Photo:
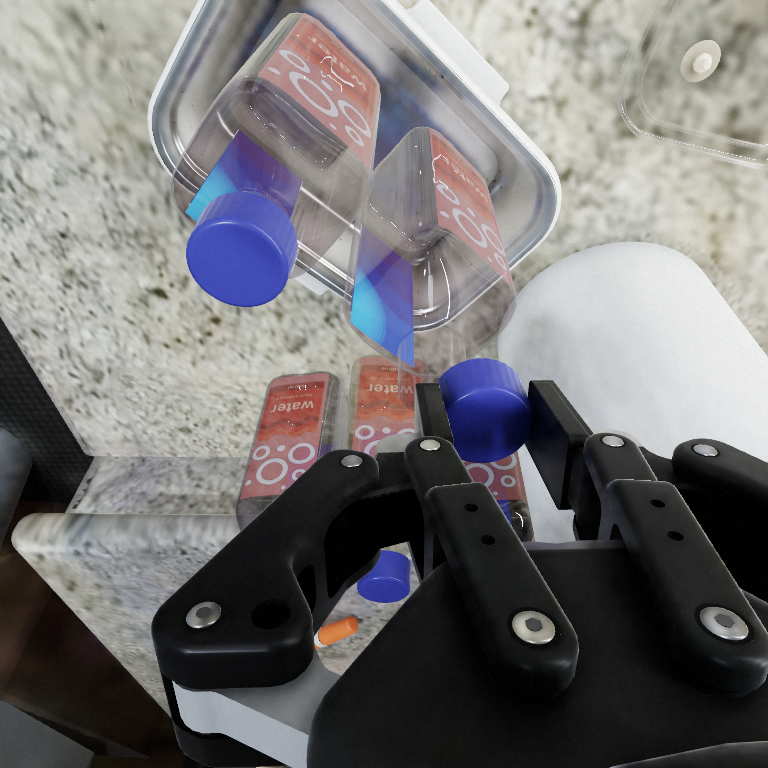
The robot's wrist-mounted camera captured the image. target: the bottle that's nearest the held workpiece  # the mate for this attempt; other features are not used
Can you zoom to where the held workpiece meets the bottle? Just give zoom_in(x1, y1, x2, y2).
zoom_in(350, 250, 610, 510)
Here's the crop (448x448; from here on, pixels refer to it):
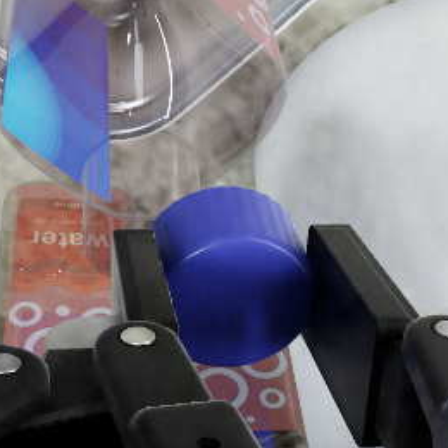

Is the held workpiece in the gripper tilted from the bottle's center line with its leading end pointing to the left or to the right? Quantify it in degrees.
4° left

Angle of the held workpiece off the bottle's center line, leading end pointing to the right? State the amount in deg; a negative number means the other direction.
-4

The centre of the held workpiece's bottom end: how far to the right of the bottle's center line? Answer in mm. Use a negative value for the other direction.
+14.7

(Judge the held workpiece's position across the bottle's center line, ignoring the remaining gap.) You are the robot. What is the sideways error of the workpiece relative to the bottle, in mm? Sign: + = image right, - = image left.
+14.7 mm

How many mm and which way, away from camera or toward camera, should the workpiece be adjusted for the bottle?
4.2 mm away from the camera.

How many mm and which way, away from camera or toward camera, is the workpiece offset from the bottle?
4.2 mm toward the camera.

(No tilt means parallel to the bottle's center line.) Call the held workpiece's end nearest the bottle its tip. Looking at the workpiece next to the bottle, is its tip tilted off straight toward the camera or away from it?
Its tip is tilted off away from the camera.
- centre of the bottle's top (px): x=143, y=241
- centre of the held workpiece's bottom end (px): x=219, y=255
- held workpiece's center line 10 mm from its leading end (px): x=227, y=285
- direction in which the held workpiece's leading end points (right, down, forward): [-0.01, -0.54, 0.84]
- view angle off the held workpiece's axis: 35°
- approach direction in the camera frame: [0.03, -0.68, 0.73]
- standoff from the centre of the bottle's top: 10.3 mm
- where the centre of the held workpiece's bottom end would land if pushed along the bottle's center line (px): x=214, y=219
